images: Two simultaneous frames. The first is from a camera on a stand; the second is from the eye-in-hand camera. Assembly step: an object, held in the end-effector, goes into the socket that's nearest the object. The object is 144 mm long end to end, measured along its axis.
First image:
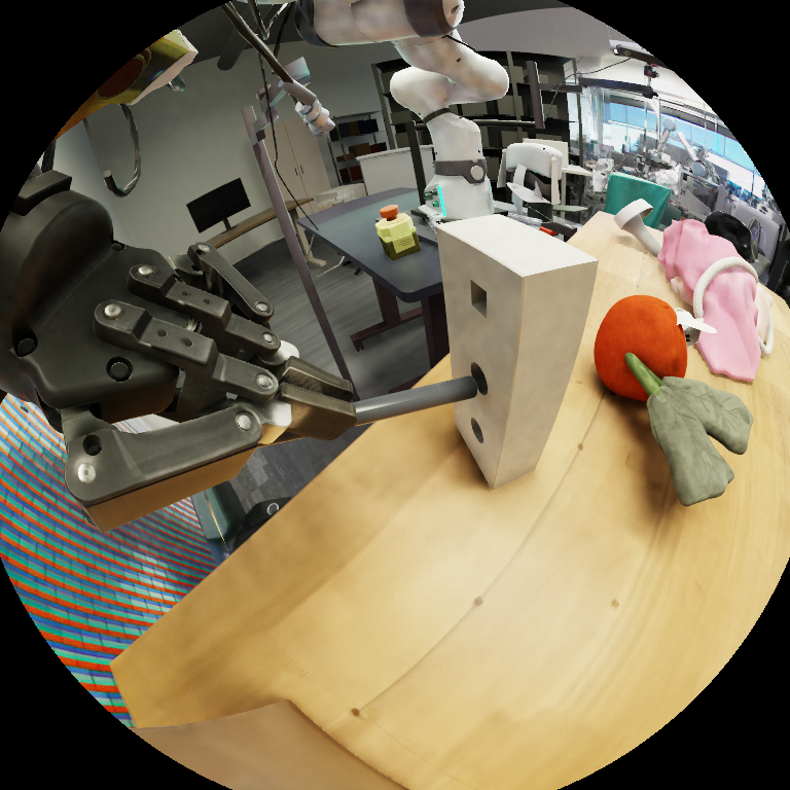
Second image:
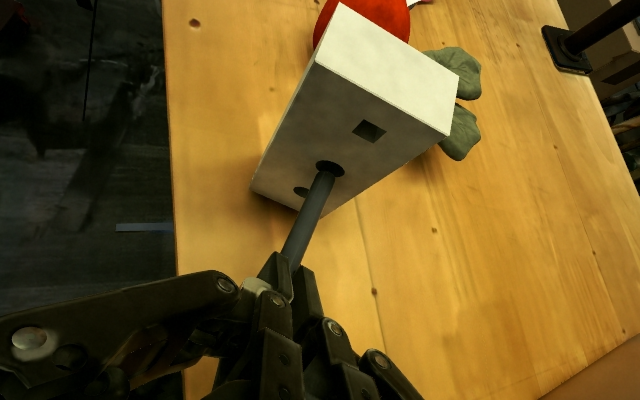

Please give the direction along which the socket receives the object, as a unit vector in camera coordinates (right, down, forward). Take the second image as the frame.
[0.29, -0.87, 0.40]
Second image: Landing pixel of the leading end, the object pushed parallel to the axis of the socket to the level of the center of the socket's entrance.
[328, 171]
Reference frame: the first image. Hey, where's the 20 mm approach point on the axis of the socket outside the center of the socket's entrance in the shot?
[441, 393]
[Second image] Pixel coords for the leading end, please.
[327, 175]
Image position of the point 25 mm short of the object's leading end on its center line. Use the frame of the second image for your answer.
[311, 210]
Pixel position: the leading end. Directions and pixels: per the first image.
[474, 385]
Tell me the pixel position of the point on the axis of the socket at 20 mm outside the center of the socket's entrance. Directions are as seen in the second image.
[319, 199]
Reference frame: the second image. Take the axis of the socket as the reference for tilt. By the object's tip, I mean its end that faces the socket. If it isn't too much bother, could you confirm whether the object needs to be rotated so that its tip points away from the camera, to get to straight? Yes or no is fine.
No
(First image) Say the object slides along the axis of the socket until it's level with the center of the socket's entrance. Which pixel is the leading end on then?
[479, 384]
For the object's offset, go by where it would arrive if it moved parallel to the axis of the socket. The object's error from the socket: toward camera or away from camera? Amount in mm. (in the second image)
Away from camera, 3.3 mm.
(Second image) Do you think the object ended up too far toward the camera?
No
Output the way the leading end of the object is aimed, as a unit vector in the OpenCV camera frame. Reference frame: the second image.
[0.34, -0.80, 0.49]
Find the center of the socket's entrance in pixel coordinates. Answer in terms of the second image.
[329, 169]
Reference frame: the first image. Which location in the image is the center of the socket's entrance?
[478, 378]
